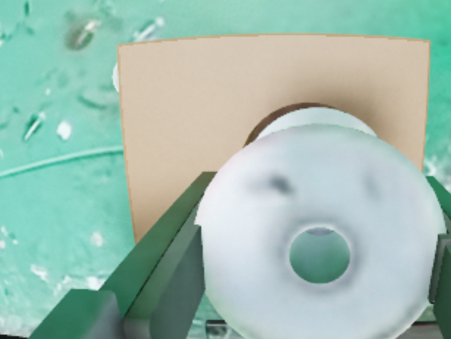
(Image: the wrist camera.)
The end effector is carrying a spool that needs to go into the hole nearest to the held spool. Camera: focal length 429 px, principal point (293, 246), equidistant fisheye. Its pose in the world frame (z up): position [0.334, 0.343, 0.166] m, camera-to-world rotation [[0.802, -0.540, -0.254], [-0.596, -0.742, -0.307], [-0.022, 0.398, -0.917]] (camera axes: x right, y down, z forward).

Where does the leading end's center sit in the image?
(318, 182)
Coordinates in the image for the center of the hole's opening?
(309, 172)
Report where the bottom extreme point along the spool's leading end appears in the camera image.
(316, 252)
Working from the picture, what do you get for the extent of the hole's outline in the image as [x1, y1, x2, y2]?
[239, 102, 378, 237]
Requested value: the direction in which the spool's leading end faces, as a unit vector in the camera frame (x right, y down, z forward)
[0.04, -0.34, 0.94]
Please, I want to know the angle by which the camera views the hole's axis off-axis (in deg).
14
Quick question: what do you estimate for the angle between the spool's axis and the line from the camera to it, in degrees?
11
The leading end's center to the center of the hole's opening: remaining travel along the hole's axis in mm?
Can't tell exactly when looking along the axis: probably 4 to 18 mm. A side view would help.
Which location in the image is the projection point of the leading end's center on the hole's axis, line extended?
(309, 182)
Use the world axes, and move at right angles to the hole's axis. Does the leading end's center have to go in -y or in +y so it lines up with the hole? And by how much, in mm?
1.3 mm +y
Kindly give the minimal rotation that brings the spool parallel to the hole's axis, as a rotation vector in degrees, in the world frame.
[4, -1, 0]
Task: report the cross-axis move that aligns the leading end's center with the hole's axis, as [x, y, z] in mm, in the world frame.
[-2.0, 1.3, 0.0]
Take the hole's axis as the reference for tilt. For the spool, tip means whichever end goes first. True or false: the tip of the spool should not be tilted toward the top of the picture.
False
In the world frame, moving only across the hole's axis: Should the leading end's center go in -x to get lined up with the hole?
yes
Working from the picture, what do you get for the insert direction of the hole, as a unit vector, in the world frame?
[0.00, 0.00, -1.00]
